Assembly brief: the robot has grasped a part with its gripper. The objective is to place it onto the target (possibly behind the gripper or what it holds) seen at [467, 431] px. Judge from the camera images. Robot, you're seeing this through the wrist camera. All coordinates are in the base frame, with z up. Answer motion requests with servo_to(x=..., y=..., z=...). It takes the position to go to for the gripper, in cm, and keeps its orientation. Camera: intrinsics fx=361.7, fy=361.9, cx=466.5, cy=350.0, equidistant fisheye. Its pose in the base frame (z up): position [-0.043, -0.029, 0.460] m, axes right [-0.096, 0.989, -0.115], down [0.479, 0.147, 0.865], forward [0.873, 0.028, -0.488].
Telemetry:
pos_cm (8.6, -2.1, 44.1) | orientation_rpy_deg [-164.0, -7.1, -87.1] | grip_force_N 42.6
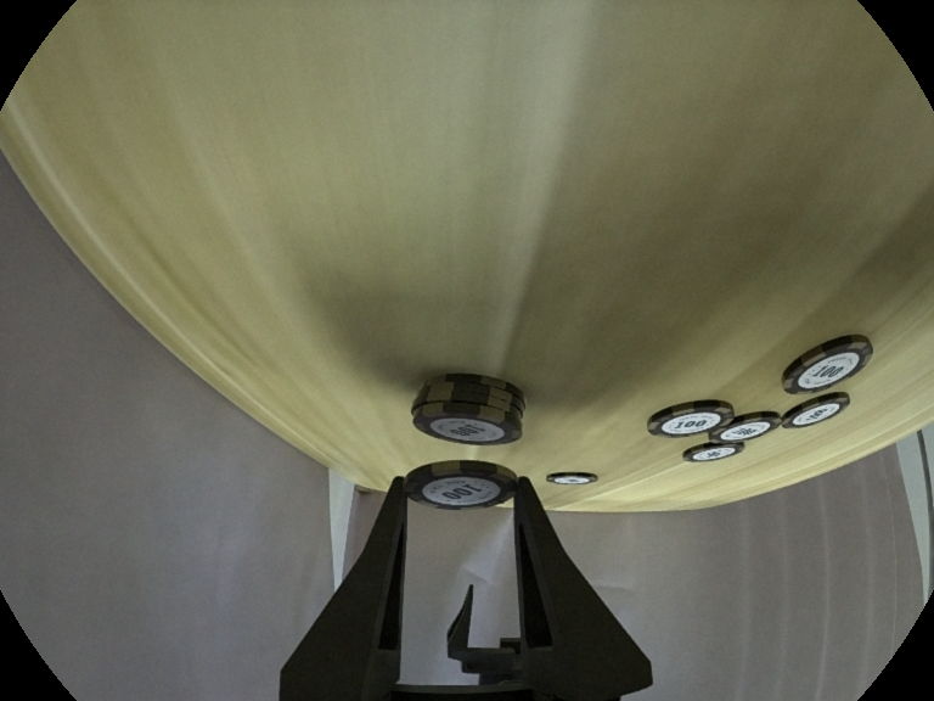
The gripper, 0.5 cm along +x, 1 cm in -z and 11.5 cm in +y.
servo_to(x=9.1, y=9.4, z=43.1)
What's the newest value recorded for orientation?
[-164.0, -7.1, -87.1]
